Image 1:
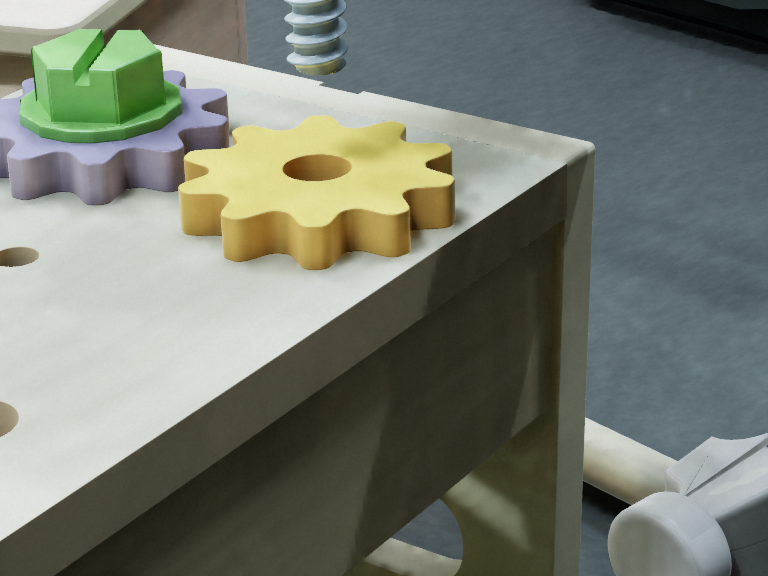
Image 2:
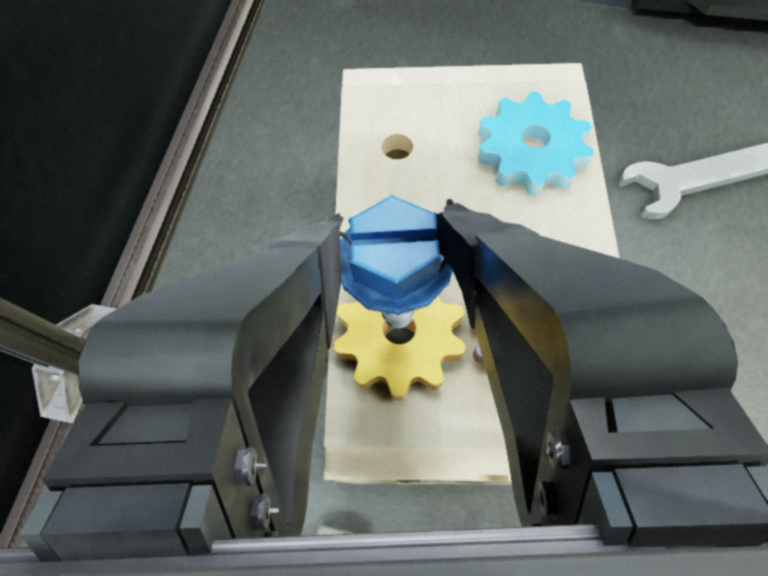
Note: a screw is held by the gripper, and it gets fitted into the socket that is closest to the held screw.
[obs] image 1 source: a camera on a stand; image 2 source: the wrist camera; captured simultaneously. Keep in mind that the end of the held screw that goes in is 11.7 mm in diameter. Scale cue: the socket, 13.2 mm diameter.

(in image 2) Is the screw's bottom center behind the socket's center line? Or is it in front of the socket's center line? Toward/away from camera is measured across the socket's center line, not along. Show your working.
Image 2: bottom at [398, 315], socket at [399, 328]
Image 1: bottom at [317, 66], socket at [317, 167]
Let g be the gap along the axis, d the offset away from image 2's camera, and s the offset to the right in image 2
s ≈ 0.0 mm
In image 2 it looks 4.7 mm out along the axis: 0.32 g + 0.95 d = 4.7
In image 1 it looks 19.0 mm out along the axis: 0.92 g - 0.32 d + 0.23 s = 19.0
Solving: g = 20.0 mm, d = -1.8 mm
Answer: in front
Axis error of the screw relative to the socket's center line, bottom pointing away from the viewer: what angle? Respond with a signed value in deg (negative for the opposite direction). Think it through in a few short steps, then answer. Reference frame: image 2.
If it were straight, the screw would be seen about 20° from end-on
It's seen about 21° from end-on
Its back end leans 21 - 20 = 1° away from the viewer, so its bottom points toward the viewer
Answer: -1
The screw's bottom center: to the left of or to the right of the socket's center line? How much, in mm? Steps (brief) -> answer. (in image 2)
Bottom at [398, 315], socket at [399, 328]
Gap along the axis ≈ 20.0 mm
Pushed straight in, it lands at [399, 332]
Its miss has a component of 0.1 px to the right
Scale that way ≈ 2.49 px/mm
Offset = 0.1 / 2.49 = 0.0 mm
Answer: 0.0 mm
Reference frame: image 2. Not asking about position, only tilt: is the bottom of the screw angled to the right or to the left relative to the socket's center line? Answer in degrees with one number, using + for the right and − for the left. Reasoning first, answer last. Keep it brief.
Bottom at [398, 315]
50 mm back along its center line: [396, 251]
If it were straight, that would be at [396, 253]
The difference has a component of 0.5 px to the left
At about 3.62 px/mm, that's 0.5 / 3.62 = 0.1 mm
Its back end leans asin(0.1 / 50) = 0° that way
Answer: 0
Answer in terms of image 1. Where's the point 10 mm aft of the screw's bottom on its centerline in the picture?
[315, 16]
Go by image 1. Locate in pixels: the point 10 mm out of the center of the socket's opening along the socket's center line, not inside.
[314, 118]
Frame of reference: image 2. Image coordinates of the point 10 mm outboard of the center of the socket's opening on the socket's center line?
[399, 319]
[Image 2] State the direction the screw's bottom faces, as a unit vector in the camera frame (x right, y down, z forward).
[0.04, 0.40, 0.92]
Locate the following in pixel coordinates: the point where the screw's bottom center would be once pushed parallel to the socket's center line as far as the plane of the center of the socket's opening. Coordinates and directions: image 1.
[322, 163]
